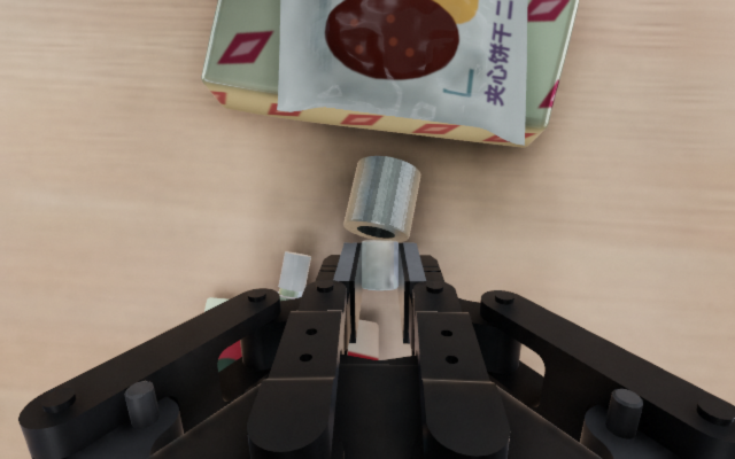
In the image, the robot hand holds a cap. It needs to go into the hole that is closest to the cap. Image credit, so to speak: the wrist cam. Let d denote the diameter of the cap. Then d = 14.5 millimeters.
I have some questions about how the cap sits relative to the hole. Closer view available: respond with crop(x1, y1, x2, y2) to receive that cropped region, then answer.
crop(320, 170, 440, 290)
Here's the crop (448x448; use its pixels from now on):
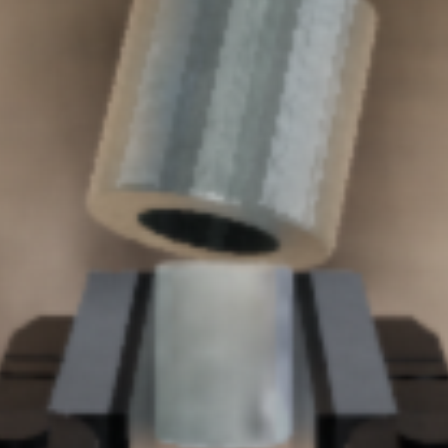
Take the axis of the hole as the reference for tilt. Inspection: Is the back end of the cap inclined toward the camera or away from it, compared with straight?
The back end is inclined 15° away from the camera.
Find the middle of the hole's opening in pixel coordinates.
(208, 232)
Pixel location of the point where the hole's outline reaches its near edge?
(211, 214)
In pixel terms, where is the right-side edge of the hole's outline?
(280, 247)
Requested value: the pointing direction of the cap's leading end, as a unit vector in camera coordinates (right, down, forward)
[0.01, -1.00, 0.00]
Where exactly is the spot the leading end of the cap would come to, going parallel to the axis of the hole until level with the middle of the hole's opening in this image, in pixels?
(229, 232)
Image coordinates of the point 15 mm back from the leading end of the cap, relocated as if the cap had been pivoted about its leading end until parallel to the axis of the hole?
(194, 402)
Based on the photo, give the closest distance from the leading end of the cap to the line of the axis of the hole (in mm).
2.8 mm
